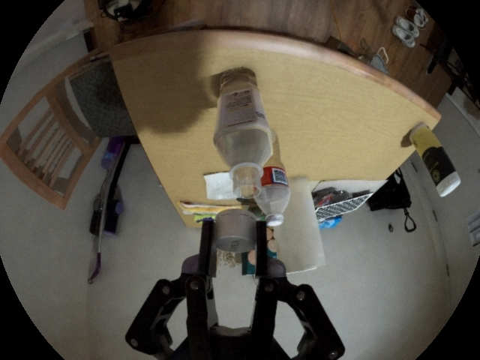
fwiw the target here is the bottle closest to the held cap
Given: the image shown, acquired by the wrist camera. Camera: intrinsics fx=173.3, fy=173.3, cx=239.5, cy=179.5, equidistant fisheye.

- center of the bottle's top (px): (247, 192)
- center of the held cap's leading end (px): (236, 219)
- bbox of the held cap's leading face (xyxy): [215, 208, 257, 229]
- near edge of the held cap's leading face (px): (235, 208)
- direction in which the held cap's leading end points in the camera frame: [0.04, -0.73, 0.68]
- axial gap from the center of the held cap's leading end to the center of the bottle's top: 2.96 cm
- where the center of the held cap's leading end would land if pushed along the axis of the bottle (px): (235, 185)

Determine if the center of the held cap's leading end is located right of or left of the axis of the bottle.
left

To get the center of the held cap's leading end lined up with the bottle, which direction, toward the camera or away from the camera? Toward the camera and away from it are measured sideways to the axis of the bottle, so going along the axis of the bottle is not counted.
away

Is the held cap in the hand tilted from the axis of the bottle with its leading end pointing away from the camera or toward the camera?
away

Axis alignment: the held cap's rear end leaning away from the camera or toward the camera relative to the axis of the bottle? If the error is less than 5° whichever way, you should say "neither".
toward

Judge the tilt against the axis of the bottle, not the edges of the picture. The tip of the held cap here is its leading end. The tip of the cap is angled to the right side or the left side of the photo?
It is angled to the right side.
